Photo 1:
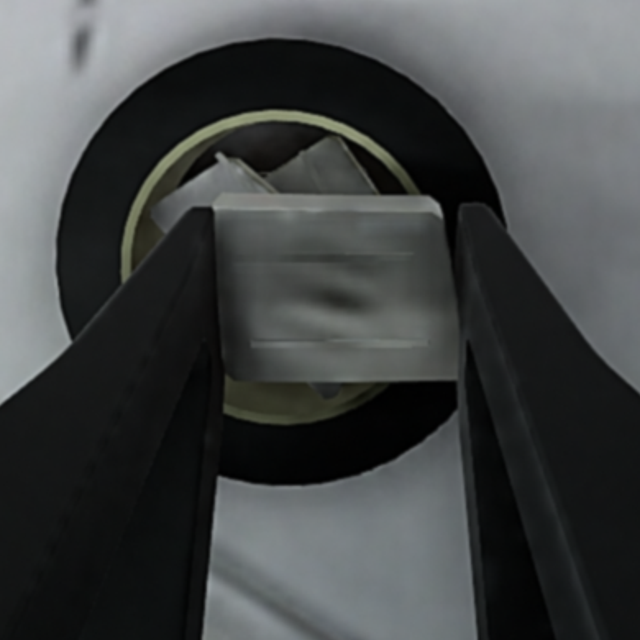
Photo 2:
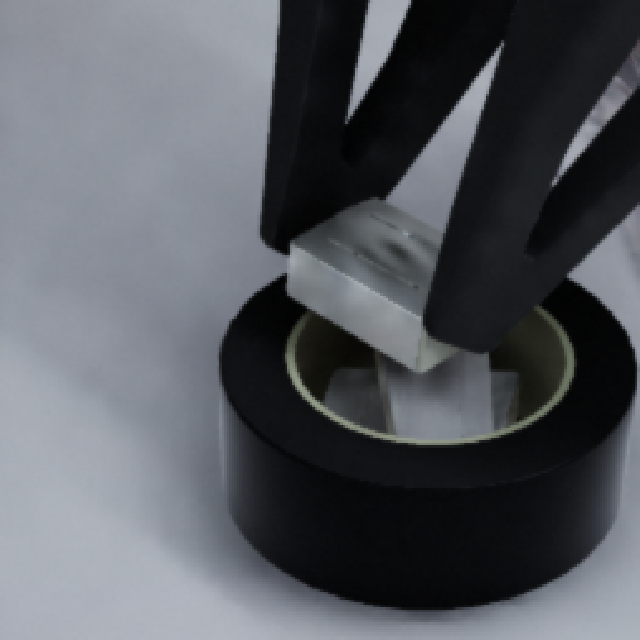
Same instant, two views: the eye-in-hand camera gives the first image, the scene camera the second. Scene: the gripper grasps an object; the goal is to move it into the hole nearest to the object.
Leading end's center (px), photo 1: (340, 275)
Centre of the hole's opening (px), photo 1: (278, 271)
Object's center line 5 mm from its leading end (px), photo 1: (339, 288)
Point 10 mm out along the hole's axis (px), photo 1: (270, 287)
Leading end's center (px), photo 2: (390, 307)
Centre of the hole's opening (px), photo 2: (432, 352)
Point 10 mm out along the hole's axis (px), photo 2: (435, 292)
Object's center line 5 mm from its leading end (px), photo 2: (394, 275)
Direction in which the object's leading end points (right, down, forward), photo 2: [-0.18, 0.87, 0.46]
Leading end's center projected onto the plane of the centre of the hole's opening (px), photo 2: (390, 330)
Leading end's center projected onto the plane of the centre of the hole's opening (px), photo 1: (341, 270)
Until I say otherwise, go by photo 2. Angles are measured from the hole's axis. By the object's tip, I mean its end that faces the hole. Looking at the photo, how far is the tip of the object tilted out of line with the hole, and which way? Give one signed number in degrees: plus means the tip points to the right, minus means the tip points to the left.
-5°
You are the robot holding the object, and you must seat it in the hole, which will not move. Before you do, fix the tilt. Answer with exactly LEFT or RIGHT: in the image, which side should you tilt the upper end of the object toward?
LEFT
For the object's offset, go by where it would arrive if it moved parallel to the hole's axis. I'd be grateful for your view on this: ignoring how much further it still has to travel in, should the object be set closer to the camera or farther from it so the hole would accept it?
closer
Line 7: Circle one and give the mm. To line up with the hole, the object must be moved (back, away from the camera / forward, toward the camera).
Forward, toward the camera, 4.9 mm
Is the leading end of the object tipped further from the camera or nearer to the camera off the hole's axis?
Nearer
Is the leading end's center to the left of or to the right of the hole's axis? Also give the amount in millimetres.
Left, 5.9 mm
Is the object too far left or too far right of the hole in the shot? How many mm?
Left, 5.9 mm
